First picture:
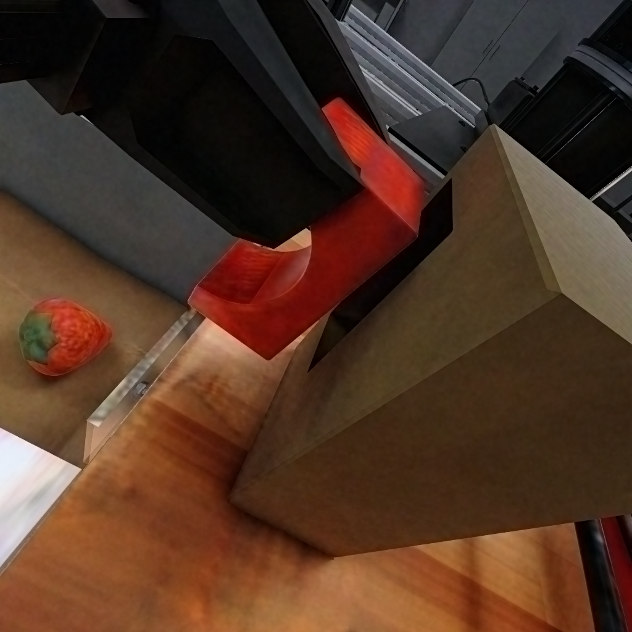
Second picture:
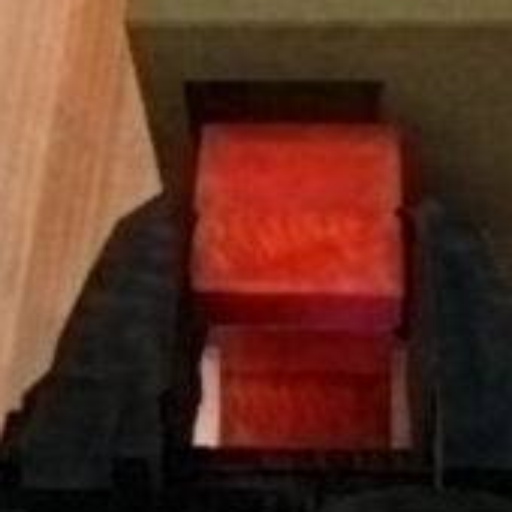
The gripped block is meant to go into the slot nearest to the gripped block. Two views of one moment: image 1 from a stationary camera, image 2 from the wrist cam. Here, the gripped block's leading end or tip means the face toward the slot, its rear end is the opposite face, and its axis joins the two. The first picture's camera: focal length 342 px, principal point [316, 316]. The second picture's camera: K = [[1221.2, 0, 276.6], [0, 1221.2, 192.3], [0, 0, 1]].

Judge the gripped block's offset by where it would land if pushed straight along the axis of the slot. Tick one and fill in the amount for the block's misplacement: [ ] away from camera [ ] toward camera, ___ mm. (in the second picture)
Away from camera, 2.8 mm
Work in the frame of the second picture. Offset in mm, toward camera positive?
-2.8 mm
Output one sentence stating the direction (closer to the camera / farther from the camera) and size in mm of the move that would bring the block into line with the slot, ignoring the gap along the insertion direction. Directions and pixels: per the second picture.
Move it 2.8 mm closer to the camera.
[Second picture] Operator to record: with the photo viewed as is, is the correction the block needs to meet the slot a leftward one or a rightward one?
Leftward
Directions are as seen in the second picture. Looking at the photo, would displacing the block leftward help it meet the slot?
Yes
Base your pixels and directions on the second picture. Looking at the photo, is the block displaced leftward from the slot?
No
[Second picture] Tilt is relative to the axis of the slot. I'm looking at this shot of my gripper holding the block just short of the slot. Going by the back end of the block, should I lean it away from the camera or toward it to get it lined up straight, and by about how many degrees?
Away from the camera, 7°
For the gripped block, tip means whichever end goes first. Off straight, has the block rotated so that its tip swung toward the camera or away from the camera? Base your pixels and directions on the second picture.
Away from the camera
